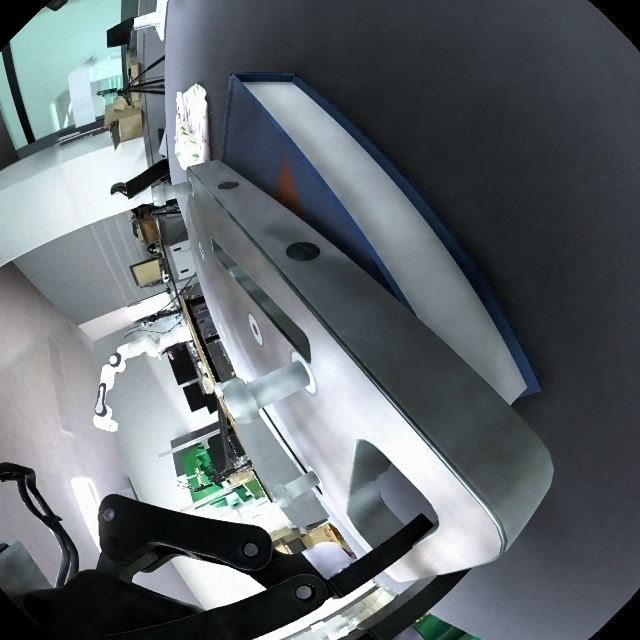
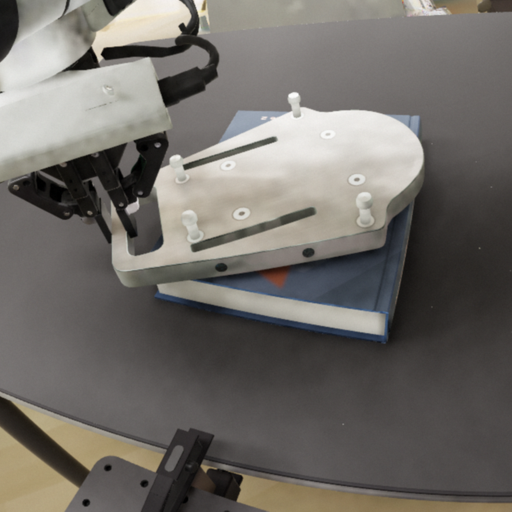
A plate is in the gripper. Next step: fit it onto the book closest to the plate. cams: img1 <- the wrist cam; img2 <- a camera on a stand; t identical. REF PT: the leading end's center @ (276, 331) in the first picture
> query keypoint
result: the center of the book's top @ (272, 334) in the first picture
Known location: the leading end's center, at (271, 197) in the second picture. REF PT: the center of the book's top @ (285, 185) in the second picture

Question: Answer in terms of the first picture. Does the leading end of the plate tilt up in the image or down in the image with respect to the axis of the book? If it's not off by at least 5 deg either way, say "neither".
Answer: neither
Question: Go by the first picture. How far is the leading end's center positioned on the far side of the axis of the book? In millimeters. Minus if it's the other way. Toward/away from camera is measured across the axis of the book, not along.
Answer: -21.8
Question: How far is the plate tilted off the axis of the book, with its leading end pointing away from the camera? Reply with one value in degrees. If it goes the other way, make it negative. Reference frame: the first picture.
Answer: -1
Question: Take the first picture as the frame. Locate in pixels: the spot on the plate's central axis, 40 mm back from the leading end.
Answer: (212, 358)
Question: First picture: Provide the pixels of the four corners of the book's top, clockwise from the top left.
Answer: (238, 85), (489, 466), (298, 453), (223, 300)
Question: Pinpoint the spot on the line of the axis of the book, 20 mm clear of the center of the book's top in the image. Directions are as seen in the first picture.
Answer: (244, 345)
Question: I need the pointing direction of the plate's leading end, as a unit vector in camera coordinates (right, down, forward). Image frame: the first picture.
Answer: [0.83, -0.35, 0.42]
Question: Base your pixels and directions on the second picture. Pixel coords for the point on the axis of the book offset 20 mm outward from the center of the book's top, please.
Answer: (281, 168)
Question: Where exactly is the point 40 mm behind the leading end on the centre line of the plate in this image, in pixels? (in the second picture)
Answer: (263, 161)
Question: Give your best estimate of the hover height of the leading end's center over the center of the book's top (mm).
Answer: 3.6 mm
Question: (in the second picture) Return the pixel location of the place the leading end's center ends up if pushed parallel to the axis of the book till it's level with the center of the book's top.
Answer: (272, 200)
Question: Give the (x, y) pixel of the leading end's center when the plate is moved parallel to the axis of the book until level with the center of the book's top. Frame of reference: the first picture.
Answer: (281, 329)
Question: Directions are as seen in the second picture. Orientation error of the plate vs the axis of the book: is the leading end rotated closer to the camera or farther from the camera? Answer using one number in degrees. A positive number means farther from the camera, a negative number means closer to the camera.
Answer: -1
